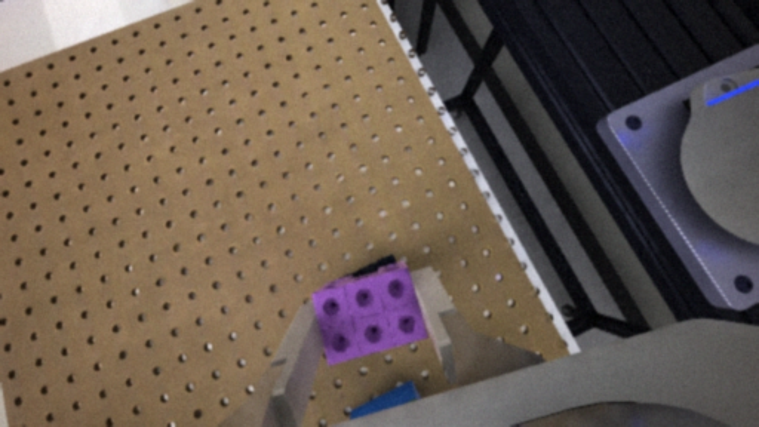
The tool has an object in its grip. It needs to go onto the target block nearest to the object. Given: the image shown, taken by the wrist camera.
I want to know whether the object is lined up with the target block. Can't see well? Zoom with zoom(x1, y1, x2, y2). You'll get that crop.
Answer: zoom(310, 220, 460, 370)
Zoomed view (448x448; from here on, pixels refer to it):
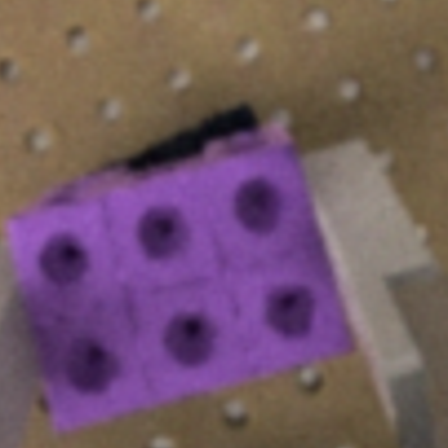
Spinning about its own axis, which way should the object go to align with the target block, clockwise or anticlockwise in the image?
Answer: It should go anticlockwise.
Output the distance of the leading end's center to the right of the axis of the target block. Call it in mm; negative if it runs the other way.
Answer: 1
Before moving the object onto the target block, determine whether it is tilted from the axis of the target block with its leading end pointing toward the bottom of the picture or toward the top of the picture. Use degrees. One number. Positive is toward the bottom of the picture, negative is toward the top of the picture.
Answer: -3
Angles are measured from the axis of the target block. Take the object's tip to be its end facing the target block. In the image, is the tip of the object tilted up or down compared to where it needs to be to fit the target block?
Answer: up
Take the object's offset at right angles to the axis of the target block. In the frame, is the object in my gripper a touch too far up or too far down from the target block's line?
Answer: down
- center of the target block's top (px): (186, 213)
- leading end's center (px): (189, 234)
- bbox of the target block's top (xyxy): [60, 100, 314, 331]
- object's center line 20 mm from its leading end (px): (183, 256)
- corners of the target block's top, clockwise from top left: (60, 189), (248, 100), (314, 238), (121, 331)
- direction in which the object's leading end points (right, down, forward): [0.04, 0.10, 0.99]
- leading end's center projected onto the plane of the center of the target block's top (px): (191, 224)
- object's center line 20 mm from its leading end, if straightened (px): (185, 252)
